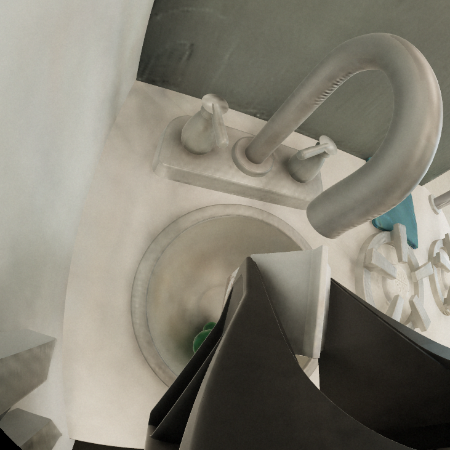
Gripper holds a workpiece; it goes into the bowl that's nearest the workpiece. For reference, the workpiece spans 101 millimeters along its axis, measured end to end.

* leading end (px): (250,307)
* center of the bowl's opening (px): (248,307)
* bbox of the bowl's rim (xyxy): [147, 215, 324, 399]
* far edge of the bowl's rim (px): (324,299)
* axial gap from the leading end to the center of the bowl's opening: 6.7 mm
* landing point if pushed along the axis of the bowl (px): (246,308)
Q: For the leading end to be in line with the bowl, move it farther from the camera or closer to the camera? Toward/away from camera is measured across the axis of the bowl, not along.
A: farther
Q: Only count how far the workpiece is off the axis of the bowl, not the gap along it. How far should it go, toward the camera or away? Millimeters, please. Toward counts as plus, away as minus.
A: -1.7 mm
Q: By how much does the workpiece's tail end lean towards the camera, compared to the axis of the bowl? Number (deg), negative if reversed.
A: 12.6
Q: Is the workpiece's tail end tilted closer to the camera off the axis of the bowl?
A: yes
